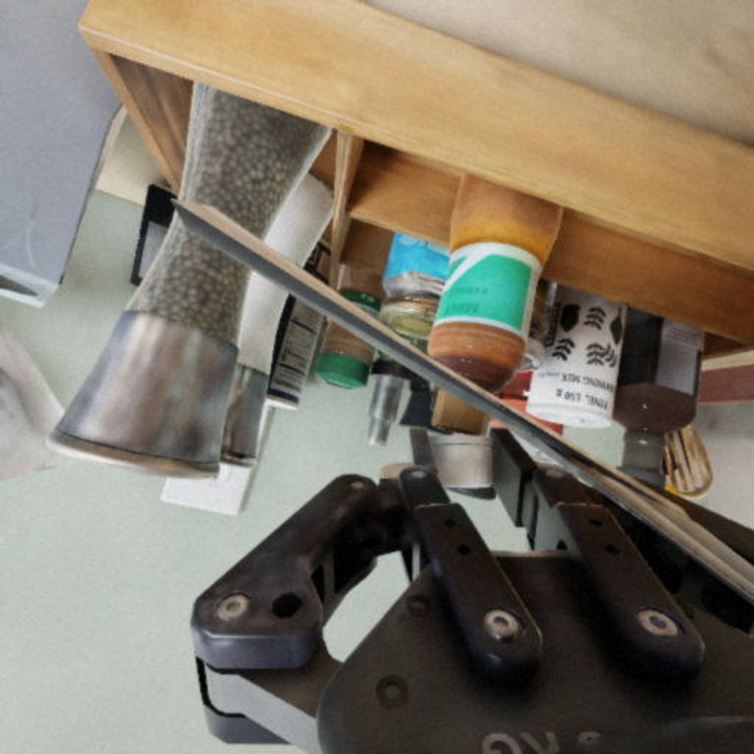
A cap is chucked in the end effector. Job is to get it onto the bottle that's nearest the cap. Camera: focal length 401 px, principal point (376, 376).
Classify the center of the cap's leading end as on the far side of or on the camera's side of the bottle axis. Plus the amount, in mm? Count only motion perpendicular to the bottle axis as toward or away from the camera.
Can't tell exactly from this view: somewhere between 23.0 mm to the camera's side and 4.0 mm to the far side. A closer look or another angle would help.

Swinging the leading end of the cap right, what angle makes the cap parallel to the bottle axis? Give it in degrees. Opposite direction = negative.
13.5

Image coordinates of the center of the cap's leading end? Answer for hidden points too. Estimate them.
(455, 437)

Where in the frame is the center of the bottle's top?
(458, 430)

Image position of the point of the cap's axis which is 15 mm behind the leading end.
(456, 474)

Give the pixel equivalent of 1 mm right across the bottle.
2.3

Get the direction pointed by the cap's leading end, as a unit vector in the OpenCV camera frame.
[0.01, -0.97, 0.22]

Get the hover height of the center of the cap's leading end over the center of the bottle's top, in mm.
4.6 mm

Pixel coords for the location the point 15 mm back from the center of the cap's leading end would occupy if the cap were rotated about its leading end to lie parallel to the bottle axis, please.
(447, 473)

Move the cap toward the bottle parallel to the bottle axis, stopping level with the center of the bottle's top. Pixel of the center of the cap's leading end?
(457, 427)

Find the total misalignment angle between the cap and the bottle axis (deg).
13.5 degrees

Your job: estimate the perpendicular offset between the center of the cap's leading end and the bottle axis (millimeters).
13.0 mm
